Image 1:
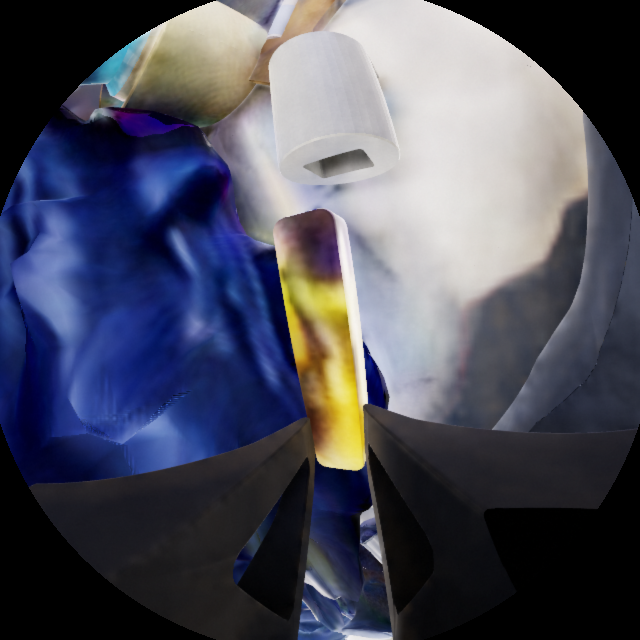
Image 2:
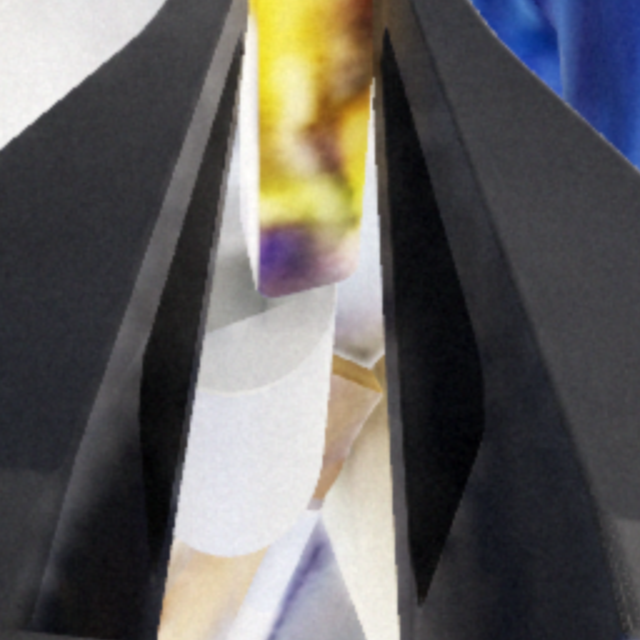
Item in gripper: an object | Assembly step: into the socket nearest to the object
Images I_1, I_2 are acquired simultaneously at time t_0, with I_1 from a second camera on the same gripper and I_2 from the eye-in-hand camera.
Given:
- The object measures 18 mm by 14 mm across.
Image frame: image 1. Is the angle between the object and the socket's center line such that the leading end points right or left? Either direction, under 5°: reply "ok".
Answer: ok
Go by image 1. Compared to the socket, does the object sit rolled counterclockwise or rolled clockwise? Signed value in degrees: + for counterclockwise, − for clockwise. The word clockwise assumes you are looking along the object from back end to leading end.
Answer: -7
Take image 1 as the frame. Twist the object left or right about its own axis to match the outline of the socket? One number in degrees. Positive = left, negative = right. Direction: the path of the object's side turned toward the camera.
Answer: 7
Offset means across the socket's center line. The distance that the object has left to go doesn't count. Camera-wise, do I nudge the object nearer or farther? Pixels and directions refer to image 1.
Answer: farther
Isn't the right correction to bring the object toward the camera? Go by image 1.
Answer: No
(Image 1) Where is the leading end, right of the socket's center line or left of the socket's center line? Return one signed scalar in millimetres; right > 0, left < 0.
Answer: -11.5
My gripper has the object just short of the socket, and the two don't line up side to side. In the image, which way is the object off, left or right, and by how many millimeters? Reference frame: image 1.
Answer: Left, 11.5 mm
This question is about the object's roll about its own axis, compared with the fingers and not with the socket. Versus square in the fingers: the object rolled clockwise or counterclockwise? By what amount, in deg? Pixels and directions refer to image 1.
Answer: 17° counterclockwise
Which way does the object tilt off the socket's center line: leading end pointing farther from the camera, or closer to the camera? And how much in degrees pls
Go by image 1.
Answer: 1° farther
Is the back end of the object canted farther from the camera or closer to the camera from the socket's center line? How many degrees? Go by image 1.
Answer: 1° closer
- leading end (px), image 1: (309, 216)
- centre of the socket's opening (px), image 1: (340, 165)
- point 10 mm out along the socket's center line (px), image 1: (344, 192)
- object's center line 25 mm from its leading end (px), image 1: (322, 301)
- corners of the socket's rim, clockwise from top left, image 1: (301, 166), (362, 148), (375, 166), (323, 178)
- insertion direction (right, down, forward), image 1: [-0.13, -0.96, -0.23]
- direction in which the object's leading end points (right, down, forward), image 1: [-0.15, -0.97, -0.21]
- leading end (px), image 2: (298, 253)
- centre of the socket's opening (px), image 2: (235, 276)
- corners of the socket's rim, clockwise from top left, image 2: (174, 255), (269, 223), (298, 298), (195, 337)
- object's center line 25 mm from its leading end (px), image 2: (301, 152)
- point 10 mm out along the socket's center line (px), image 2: (235, 241)
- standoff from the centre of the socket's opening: 18.0 mm
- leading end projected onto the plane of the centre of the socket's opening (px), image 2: (294, 319)
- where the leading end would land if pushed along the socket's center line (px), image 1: (301, 161)
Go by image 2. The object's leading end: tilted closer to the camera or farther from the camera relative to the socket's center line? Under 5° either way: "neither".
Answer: neither
